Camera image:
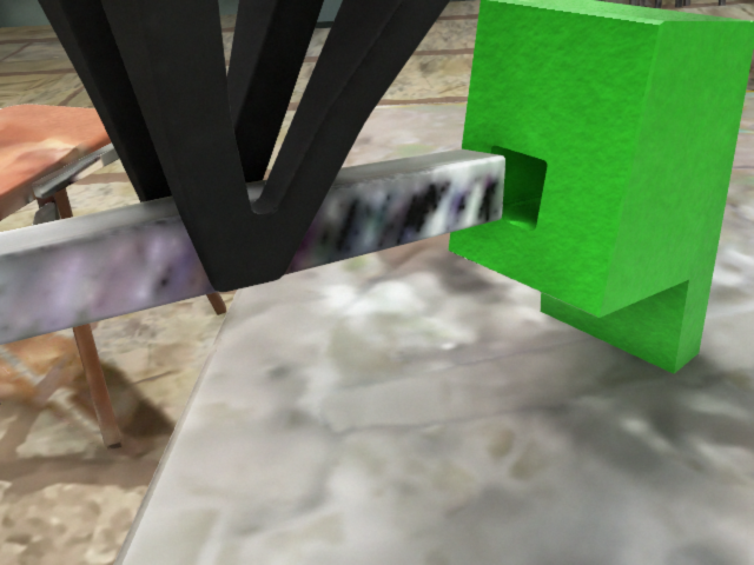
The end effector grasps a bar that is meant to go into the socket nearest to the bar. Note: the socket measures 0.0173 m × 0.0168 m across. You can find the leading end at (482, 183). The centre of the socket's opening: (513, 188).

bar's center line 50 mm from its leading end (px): (316, 219)
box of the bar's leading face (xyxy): [458, 147, 508, 220]
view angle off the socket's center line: 39.3°
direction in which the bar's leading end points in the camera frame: [0.74, -0.22, 0.63]
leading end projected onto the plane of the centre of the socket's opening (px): (495, 180)
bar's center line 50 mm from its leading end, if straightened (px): (316, 215)

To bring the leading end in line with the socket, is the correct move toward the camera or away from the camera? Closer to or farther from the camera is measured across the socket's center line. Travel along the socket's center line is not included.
toward

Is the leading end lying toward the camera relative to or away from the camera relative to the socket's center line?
away

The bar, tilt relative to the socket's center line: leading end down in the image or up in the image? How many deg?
up, 0.8°

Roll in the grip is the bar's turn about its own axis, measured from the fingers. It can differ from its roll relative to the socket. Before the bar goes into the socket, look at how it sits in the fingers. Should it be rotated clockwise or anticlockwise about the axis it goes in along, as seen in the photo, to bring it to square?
It should be rotated clockwise.

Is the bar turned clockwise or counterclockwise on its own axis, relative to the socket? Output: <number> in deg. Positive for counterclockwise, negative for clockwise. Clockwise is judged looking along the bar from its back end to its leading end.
6.6
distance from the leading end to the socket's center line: 5.8 mm
